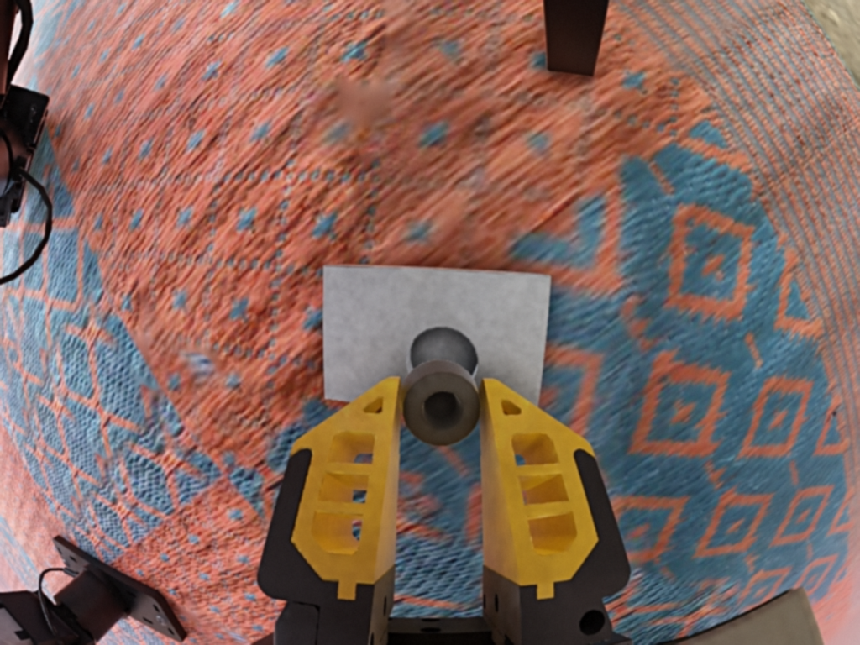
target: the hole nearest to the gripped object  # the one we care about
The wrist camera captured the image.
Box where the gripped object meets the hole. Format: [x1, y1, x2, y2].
[350, 310, 510, 470]
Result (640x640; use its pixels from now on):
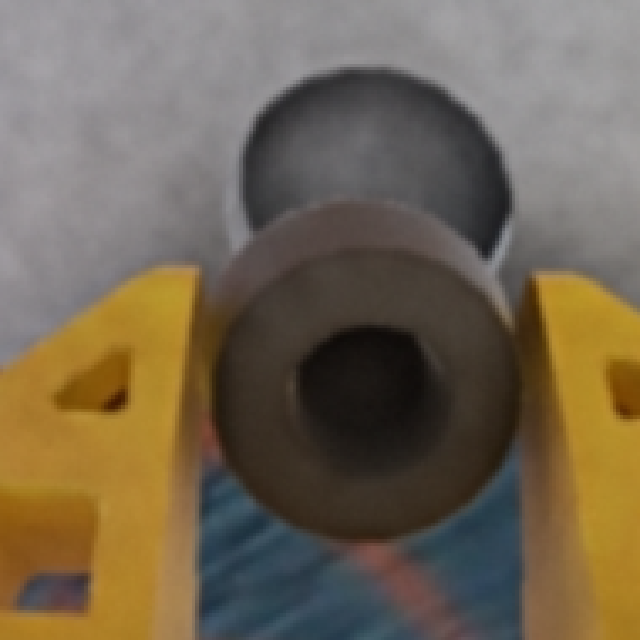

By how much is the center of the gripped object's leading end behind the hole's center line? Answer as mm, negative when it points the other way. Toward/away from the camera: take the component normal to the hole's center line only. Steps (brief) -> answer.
Leading end at [353, 349], hole at [366, 208]
Gap along the axis ≈ 17.9 mm
Pushed straight in, it lands at [375, 282]
Its miss has a component of 66.8 px away from the viewer
Scale that way ≈ 10.43 px/mm
Offset = 66.8 / 10.43 = 6.4 mm
Answer: 6.4

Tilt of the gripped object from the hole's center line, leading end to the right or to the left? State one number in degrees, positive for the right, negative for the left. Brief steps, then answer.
Leading end at [353, 349]
10 mm back along its center line: [365, 388]
If it were straight, that would be at [339, 394]
The difference has a component of 22.4 px to the right
At about 13.39 px/mm, that's 22.4 / 13.39 = 1.7 mm
Its back end leans asin(1.7 / 10) = 10° that way, so its leading end points to the left
Answer: -10

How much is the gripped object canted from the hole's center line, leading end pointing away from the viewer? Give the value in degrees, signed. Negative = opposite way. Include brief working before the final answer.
Leading end at [353, 349]
10 mm back along its center line: [365, 388]
If it were straight, that would be at [339, 394]
The difference has a component of 13.6 px toward the viewer
At about 12.25 px/mm, that's 13.6 / 12.25 = 1.1 mm
Its back end leans asin(1.1 / 10) = 6° that way, so its leading end points away from the viewer
Answer: 6
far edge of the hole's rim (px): [321, 336]
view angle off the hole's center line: 16°
